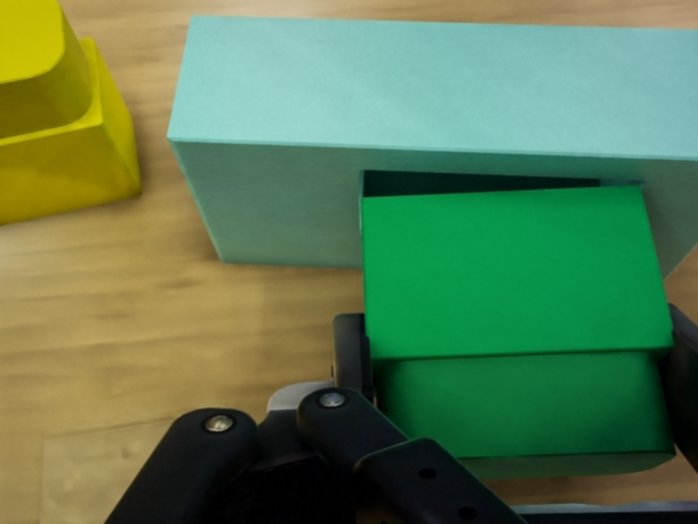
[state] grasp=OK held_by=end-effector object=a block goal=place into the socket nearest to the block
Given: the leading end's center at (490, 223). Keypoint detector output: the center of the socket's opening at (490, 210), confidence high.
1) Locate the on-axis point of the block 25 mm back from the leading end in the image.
(502, 319)

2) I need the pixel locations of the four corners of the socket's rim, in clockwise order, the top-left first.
(358, 169), (648, 180), (604, 246), (360, 235)

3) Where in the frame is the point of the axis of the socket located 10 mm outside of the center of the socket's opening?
(491, 247)

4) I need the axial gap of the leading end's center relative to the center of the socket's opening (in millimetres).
3.7

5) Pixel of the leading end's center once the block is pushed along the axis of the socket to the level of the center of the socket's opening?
(490, 210)

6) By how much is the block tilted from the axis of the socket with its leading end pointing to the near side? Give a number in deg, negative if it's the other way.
1.0

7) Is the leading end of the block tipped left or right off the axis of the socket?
left

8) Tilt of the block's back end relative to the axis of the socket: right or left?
right

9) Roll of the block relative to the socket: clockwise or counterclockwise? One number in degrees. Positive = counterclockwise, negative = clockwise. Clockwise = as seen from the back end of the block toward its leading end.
0.8

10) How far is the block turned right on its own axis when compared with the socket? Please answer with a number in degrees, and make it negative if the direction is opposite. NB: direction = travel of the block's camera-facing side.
-0.8

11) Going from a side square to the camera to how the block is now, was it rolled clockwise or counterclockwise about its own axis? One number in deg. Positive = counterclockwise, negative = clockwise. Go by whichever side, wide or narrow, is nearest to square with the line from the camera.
-11.1

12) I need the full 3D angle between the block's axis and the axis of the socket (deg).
5.2

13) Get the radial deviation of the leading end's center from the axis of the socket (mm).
0.3
